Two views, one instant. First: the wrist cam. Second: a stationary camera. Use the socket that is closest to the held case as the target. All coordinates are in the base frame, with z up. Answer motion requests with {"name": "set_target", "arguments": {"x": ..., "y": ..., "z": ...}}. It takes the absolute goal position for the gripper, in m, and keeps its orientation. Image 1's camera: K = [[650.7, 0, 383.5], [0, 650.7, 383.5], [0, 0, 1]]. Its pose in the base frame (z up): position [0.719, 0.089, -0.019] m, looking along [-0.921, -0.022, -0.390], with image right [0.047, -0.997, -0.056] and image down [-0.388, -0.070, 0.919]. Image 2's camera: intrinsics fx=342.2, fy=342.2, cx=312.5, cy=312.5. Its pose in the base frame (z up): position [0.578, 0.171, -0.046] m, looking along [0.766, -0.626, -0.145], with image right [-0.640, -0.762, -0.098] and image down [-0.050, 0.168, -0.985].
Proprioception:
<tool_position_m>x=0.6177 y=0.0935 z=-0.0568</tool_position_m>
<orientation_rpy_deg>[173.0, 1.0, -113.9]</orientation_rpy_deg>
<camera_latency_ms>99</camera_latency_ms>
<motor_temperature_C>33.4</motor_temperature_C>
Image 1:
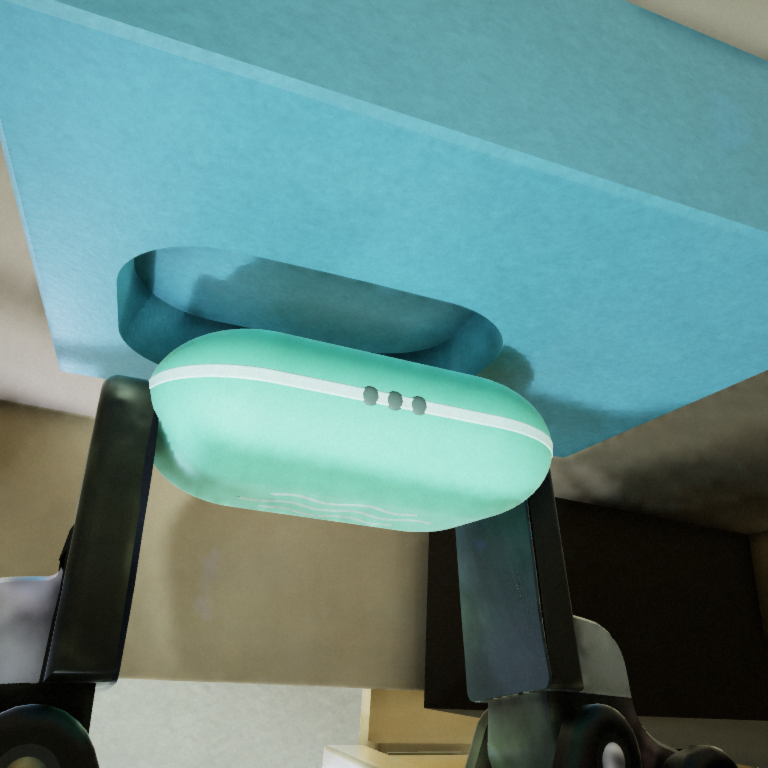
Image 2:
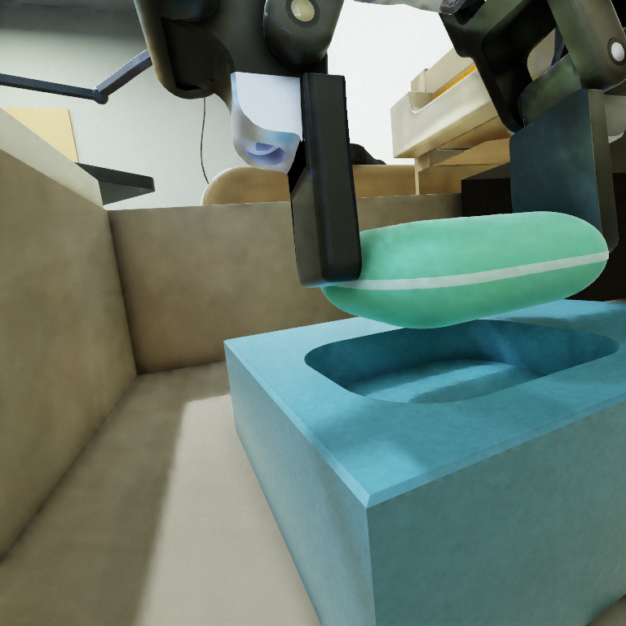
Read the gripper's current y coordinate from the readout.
0.0935
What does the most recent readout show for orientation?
[173.0, 1.0, -113.9]
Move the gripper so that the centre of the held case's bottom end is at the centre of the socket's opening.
{"name": "set_target", "arguments": {"x": 0.6151, "y": 0.1013, "z": -0.0640}}
